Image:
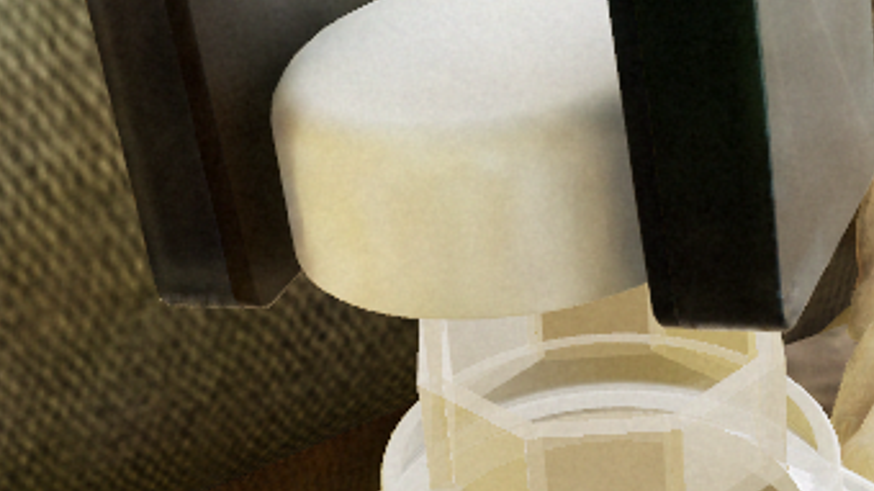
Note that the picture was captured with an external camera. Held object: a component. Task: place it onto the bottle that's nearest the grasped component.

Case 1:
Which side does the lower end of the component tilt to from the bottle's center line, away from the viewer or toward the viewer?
Toward

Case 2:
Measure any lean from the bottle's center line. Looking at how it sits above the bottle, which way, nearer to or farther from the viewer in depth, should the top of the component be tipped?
Toward the viewer

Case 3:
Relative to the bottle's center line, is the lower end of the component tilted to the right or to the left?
Right

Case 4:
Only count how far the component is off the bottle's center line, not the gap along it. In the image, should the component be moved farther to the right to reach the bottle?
Yes

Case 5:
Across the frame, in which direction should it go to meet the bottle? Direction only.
right

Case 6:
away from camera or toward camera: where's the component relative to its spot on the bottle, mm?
away from camera, 5.8 mm

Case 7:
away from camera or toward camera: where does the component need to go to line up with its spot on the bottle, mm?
toward camera, 5.8 mm
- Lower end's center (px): (521, 208)
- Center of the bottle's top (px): (594, 331)
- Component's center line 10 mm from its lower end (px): (494, 53)
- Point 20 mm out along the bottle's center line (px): (572, 20)

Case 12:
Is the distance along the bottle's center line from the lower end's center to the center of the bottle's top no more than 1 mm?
No
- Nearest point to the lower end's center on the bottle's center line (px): (589, 255)
